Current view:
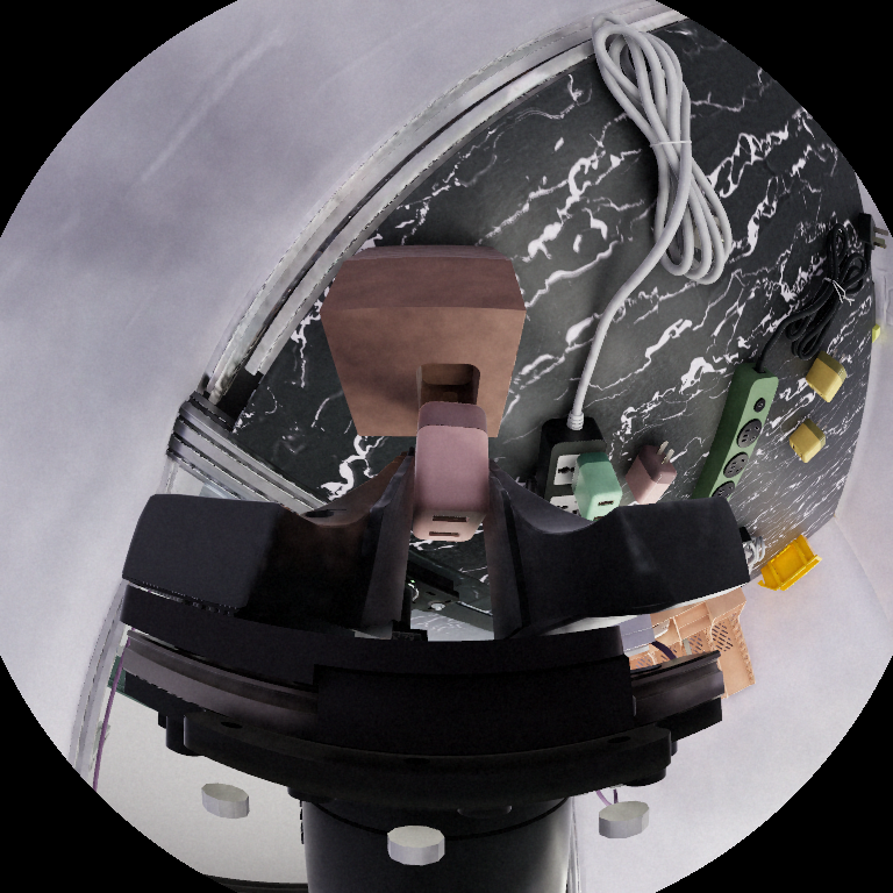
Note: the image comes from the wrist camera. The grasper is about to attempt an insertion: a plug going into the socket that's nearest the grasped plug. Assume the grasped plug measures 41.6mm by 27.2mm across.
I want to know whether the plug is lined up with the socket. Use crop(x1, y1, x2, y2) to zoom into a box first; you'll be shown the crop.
crop(350, 330, 600, 580)
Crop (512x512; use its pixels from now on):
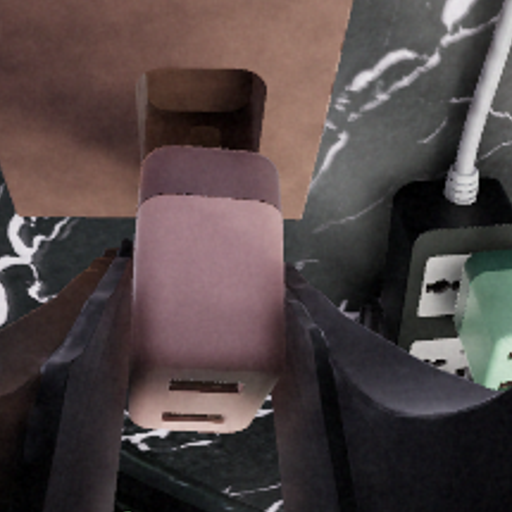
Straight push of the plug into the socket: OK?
Not yet. Turn the plug 6° anticlockwise, as seen from its rear end. Then slide it straight in.
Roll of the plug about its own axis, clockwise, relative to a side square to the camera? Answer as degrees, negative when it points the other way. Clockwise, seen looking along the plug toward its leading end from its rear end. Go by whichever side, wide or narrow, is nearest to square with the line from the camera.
7
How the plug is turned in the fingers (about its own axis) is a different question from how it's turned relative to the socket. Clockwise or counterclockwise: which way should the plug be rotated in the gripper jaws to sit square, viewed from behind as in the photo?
Counterclockwise
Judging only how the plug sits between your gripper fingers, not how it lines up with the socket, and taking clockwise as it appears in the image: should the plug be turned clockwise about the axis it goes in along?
No
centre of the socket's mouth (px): (199, 134)
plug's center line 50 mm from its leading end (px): (199, 349)
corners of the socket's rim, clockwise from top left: (133, 67), (269, 69), (253, 189), (143, 188)
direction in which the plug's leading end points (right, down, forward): [0.01, -0.84, 0.54]
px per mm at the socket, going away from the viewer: 2.8
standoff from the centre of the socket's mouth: 0.32 cm
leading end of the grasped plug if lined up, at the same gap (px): (199, 145)
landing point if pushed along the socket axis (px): (202, 135)
